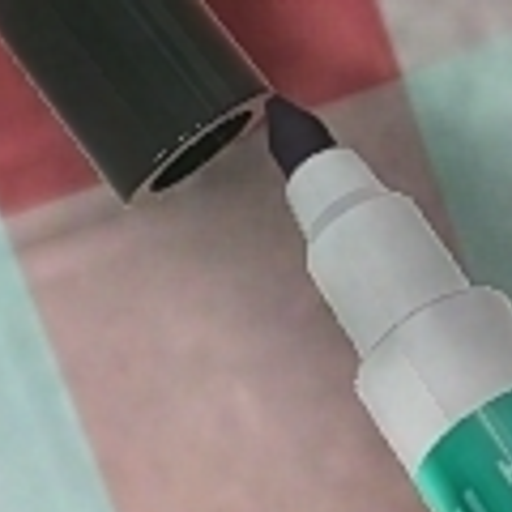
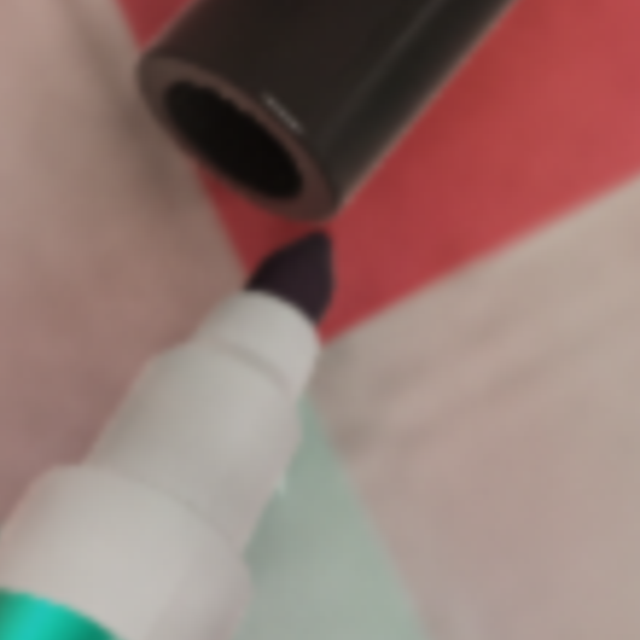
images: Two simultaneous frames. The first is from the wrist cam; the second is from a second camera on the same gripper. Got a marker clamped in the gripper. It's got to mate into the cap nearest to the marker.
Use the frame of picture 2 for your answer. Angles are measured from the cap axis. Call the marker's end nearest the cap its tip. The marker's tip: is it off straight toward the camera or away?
Away, by 20°.

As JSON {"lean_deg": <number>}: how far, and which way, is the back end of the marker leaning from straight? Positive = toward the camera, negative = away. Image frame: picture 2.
{"lean_deg": 20}
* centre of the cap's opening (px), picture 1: (201, 151)
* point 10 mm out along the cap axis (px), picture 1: (274, 246)
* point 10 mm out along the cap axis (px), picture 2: (130, 256)
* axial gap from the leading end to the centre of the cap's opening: 0.001 m
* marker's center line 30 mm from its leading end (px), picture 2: (111, 590)
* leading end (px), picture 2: (322, 236)
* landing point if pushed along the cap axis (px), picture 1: (264, 90)
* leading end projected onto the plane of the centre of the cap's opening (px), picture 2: (331, 226)

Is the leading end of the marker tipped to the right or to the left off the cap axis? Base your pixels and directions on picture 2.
left

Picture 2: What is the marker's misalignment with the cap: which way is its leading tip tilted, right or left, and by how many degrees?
Left, 8 degrees
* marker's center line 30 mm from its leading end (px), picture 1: (454, 378)

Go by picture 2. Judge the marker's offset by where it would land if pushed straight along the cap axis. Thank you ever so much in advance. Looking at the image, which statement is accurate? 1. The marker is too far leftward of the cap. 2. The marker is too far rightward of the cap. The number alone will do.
2
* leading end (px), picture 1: (271, 99)
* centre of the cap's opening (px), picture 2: (232, 140)

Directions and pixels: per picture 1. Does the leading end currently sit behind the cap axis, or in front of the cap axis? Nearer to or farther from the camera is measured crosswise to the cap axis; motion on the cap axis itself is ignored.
in front

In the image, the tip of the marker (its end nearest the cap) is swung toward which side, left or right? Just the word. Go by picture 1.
right

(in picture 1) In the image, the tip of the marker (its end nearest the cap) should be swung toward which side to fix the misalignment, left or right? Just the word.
left
